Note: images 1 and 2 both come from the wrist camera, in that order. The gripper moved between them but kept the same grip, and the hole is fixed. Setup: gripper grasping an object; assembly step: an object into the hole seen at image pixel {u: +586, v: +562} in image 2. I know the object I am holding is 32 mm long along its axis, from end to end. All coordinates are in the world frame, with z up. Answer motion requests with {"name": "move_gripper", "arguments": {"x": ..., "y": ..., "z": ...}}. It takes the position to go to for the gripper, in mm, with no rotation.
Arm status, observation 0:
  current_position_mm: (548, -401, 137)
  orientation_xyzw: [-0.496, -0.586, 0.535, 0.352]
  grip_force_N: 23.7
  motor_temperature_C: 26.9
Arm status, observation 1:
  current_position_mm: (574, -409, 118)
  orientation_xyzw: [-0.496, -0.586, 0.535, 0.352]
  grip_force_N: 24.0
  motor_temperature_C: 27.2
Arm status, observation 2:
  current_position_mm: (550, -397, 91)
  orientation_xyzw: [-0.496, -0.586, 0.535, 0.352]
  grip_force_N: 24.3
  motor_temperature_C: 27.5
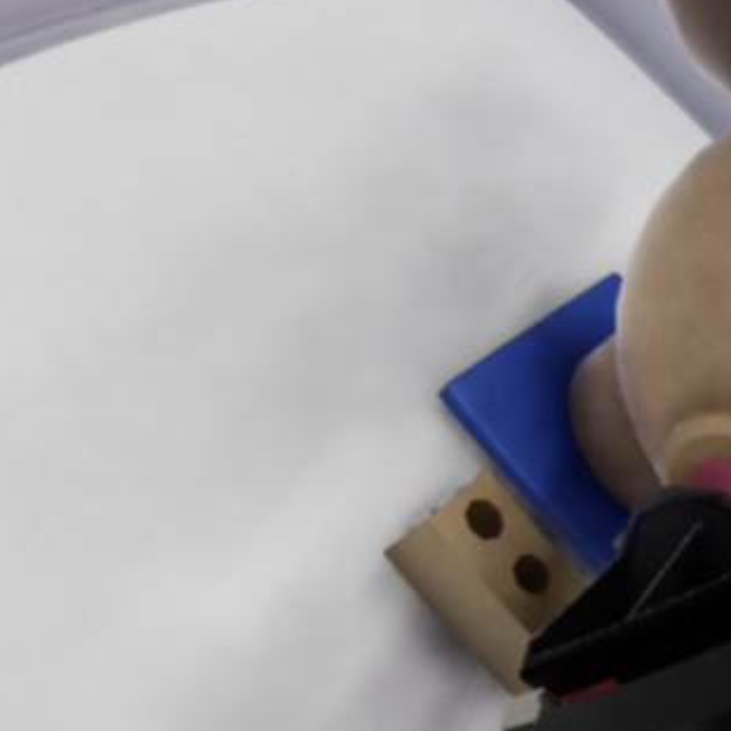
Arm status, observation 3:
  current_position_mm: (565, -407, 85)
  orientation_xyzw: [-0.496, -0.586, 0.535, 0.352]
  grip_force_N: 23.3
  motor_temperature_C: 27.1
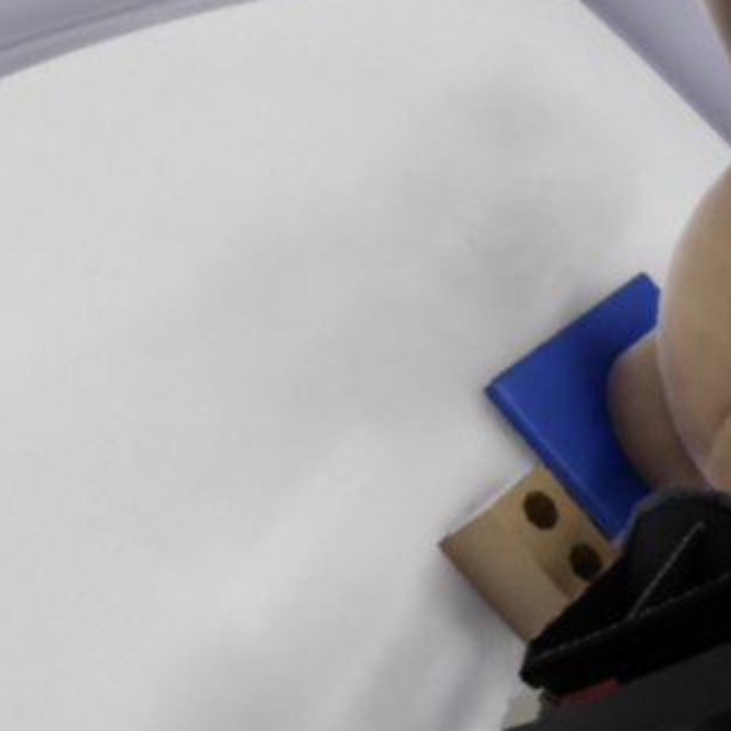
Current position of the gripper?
(565, -407, 85)

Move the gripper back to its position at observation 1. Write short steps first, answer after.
Now at (565, -407, 85)
Move by (9, -2, 33)
x: 565 + 9 = 574
y: -407 - 2 = -409
z: 85 + 33 = 118
=> {"name": "move_gripper", "arguments": {"x": 574, "y": -409, "z": 118}}
